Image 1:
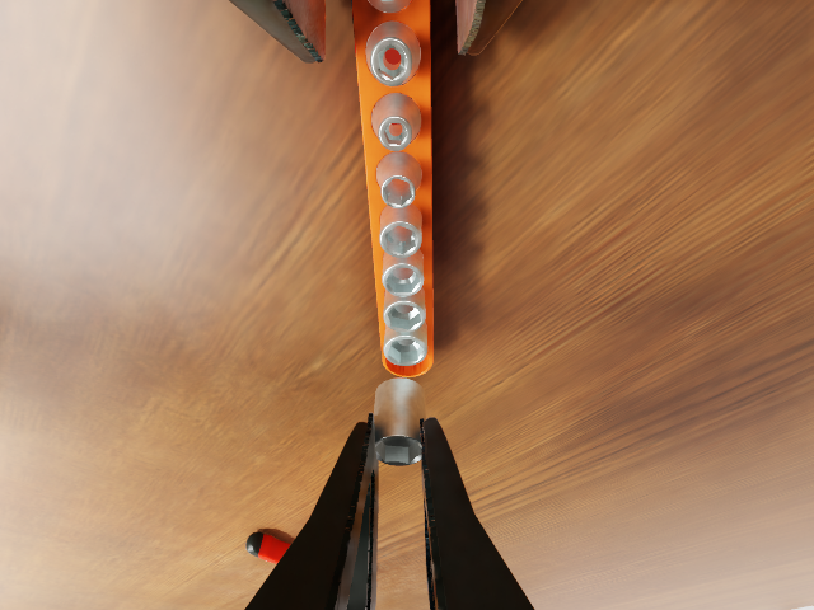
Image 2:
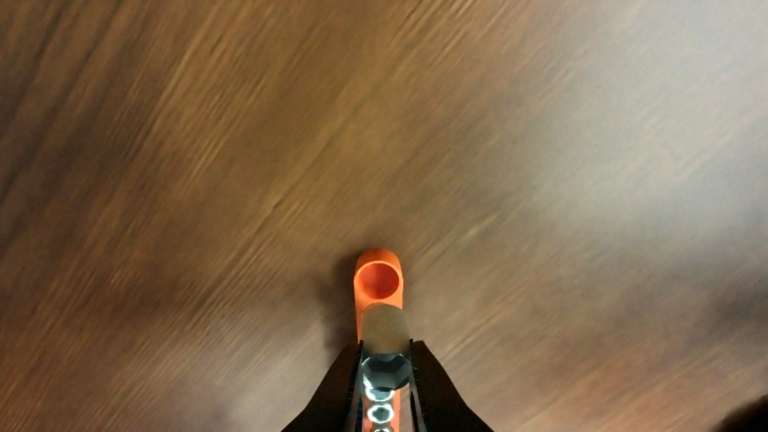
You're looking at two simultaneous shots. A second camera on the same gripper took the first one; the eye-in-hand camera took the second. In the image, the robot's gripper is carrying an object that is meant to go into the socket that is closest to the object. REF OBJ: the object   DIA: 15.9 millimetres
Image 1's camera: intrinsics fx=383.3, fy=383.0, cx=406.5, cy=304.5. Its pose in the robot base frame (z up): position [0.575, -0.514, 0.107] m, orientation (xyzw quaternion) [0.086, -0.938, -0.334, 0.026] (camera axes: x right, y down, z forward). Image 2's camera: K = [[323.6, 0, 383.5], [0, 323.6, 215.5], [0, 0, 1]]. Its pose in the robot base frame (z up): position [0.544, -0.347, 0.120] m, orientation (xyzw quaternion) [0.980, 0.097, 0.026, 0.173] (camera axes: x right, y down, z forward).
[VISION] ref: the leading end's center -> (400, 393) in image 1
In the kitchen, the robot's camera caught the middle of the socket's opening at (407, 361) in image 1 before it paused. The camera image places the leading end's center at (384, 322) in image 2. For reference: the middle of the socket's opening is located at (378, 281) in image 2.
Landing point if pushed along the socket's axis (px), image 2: (384, 292)
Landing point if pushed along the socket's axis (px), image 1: (401, 352)
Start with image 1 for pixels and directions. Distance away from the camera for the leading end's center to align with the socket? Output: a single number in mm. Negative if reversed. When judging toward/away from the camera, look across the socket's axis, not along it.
4.7
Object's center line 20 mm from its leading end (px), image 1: (398, 450)
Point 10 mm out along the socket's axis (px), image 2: (378, 296)
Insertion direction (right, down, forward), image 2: [-0.02, -0.34, 0.94]
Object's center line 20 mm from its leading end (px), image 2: (386, 371)
